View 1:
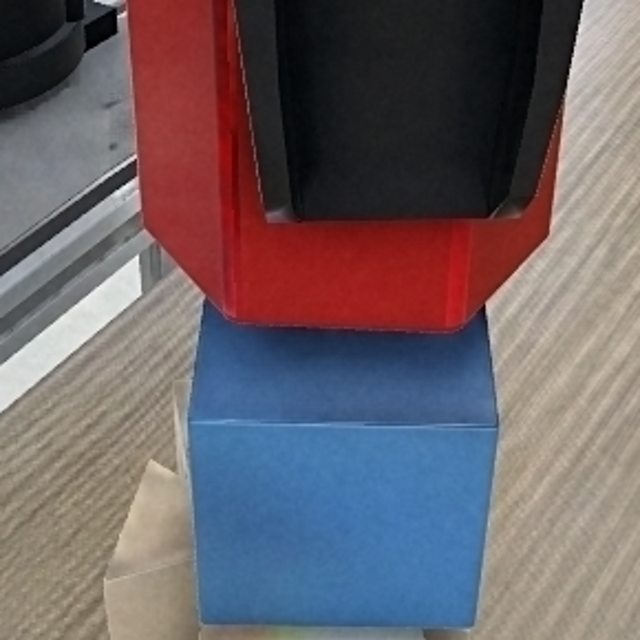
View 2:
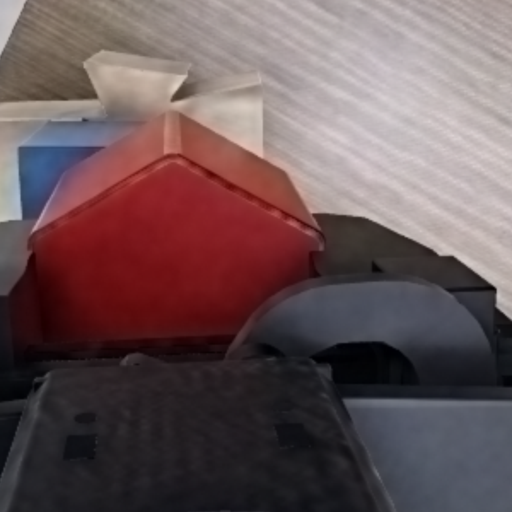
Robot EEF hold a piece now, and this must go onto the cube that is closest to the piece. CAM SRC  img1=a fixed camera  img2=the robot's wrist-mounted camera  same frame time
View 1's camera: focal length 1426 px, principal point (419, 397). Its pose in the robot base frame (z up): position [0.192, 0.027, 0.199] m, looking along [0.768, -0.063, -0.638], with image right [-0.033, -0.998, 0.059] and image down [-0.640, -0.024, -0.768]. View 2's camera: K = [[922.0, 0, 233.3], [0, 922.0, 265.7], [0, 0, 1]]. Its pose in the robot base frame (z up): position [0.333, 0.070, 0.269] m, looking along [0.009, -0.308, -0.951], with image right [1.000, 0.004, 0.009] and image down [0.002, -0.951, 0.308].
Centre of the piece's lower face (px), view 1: (346, 232)
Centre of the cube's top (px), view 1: (345, 331)
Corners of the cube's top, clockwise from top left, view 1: (208, 246), (482, 254), (503, 429), (183, 422)
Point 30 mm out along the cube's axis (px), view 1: (354, 69)
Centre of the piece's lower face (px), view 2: (174, 235)
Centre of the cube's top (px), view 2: (104, 230)
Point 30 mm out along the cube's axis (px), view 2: (79, 284)
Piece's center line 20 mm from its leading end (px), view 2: (175, 270)
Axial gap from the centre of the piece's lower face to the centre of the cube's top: 3.9 mm
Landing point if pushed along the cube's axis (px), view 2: (175, 229)
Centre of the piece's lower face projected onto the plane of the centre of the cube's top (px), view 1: (345, 261)
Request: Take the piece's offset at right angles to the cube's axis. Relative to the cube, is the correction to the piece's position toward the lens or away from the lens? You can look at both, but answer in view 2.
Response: Away from the lens
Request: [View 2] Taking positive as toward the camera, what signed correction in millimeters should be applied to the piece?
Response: -4.2 mm
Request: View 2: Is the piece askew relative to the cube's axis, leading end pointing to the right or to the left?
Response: Left
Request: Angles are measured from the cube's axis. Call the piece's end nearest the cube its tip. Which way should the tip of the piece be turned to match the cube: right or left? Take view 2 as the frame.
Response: Right
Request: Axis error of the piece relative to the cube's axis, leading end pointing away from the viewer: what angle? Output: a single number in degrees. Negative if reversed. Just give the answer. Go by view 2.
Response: +1.4
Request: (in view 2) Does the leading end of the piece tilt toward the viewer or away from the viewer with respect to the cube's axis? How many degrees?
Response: 1.4 degrees away
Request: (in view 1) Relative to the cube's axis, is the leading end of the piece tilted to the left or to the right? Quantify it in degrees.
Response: 0.4 degrees right
